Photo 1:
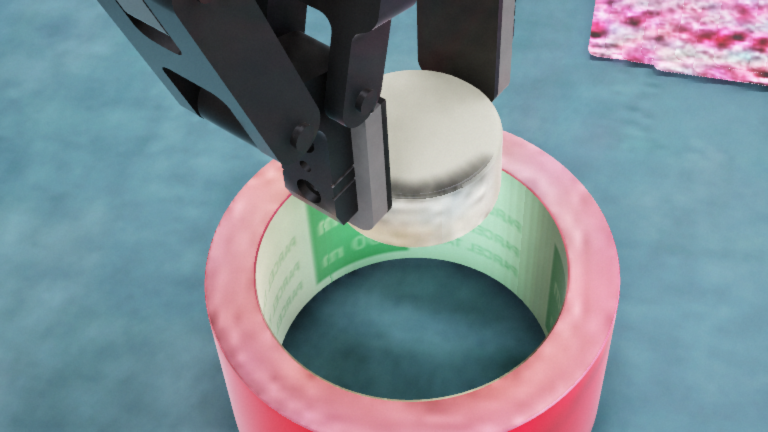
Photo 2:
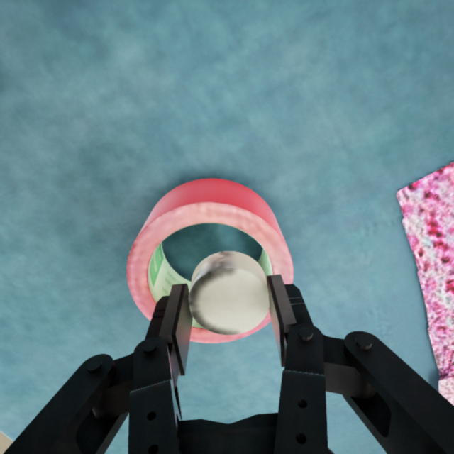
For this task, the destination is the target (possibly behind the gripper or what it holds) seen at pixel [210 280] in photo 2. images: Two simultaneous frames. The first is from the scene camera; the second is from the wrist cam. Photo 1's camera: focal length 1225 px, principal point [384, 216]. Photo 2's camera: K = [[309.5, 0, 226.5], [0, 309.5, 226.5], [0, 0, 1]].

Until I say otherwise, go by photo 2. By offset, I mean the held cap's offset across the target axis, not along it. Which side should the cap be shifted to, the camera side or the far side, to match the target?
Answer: The far side, 8.3 mm.

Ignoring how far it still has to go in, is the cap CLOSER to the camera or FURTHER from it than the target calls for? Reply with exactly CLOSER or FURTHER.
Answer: CLOSER

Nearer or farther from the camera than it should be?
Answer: nearer

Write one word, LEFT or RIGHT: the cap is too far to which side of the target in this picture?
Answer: RIGHT
